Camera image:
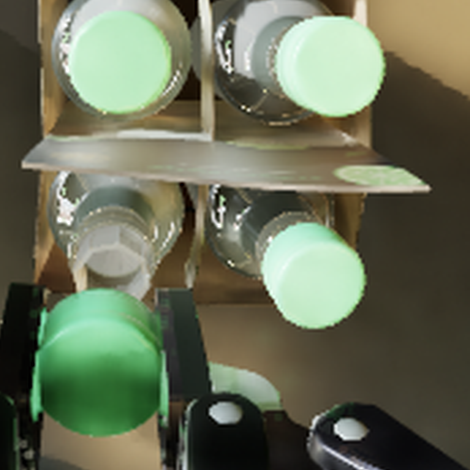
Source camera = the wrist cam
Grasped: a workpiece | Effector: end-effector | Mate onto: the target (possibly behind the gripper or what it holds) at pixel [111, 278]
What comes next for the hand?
Swing the workpiece's rear end 3 degrees away from the camera, pivoting on its leading end. Then guide it straight on.
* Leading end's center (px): (101, 343)
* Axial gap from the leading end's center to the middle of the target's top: 38.4 mm
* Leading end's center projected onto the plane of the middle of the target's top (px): (106, 278)
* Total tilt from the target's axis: 3 degrees
